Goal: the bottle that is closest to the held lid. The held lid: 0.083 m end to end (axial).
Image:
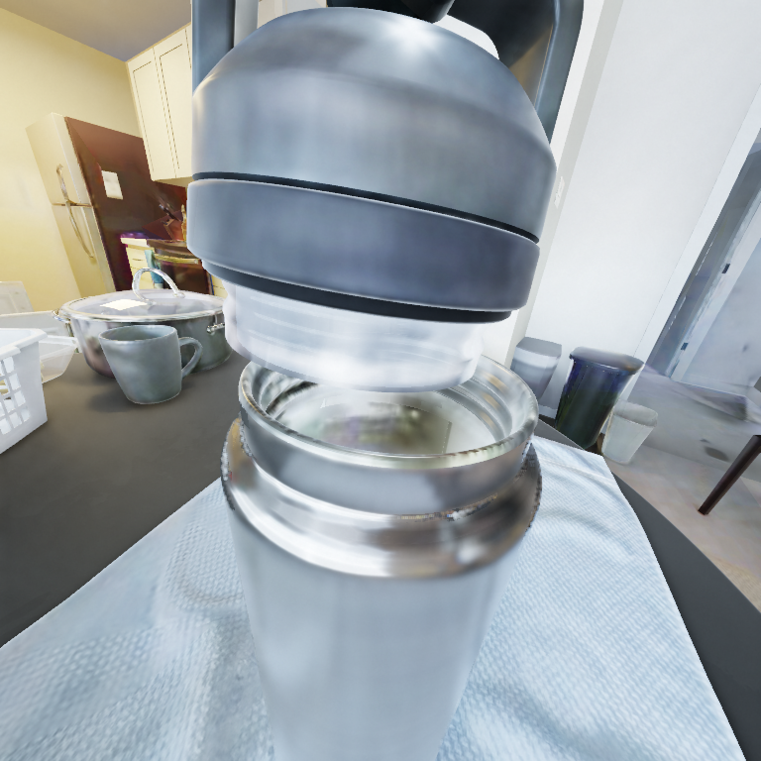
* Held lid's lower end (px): (357, 339)
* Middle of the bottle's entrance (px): (389, 368)
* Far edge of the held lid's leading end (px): (363, 316)
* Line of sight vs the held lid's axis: 74.0°
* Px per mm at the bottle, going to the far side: 1.4
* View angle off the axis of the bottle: 68.0°
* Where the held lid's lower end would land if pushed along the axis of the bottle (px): (356, 354)
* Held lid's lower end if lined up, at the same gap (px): (390, 351)
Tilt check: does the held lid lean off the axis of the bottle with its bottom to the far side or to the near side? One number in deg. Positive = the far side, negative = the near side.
-1.1
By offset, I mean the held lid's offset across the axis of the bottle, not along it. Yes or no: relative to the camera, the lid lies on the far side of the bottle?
Yes
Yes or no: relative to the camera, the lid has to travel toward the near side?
Yes
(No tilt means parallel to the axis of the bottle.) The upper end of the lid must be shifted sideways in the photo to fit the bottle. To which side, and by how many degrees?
Left, 4.6°
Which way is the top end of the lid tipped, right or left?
It's tipped right.
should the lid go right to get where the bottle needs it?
yes
